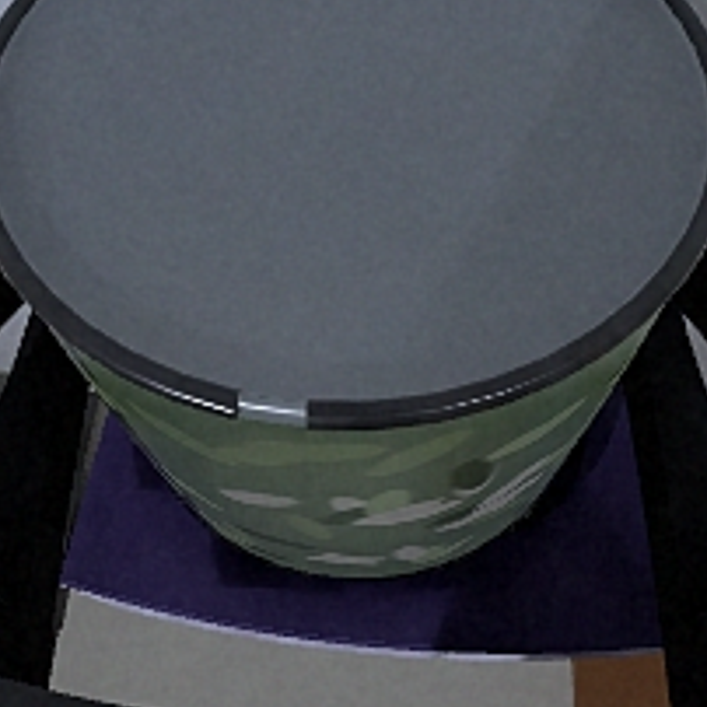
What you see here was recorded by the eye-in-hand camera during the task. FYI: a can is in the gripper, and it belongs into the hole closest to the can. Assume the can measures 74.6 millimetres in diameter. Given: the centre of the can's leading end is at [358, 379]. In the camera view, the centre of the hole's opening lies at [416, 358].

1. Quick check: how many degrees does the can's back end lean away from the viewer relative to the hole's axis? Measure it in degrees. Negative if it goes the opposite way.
1
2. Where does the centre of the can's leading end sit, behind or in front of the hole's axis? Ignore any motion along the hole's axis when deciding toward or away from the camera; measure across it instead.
In front
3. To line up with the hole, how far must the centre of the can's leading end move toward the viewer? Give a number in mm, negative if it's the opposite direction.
-6
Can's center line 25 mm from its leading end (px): [355, 313]
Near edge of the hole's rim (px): [415, 560]
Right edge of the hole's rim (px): [622, 351]
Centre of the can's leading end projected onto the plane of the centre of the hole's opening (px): [358, 387]
